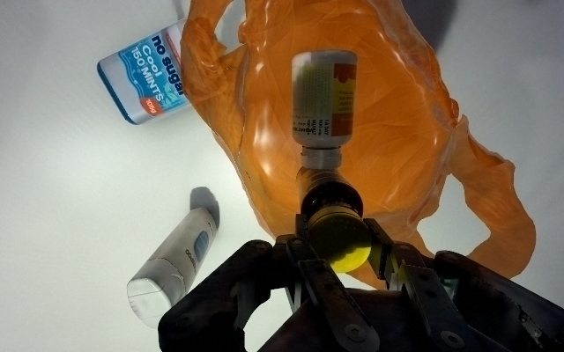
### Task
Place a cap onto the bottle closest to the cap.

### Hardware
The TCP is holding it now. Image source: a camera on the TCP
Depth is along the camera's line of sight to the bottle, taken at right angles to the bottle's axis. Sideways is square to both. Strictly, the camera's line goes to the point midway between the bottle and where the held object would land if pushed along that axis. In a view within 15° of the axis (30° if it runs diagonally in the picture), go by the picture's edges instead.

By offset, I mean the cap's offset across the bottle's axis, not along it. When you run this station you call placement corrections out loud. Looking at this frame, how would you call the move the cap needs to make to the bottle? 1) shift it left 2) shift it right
2
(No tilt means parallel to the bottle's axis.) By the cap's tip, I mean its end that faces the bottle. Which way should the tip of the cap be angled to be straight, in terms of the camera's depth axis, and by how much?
Toward the camera, 3°
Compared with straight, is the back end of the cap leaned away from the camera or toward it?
Toward the camera
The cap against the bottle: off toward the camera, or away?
toward the camera
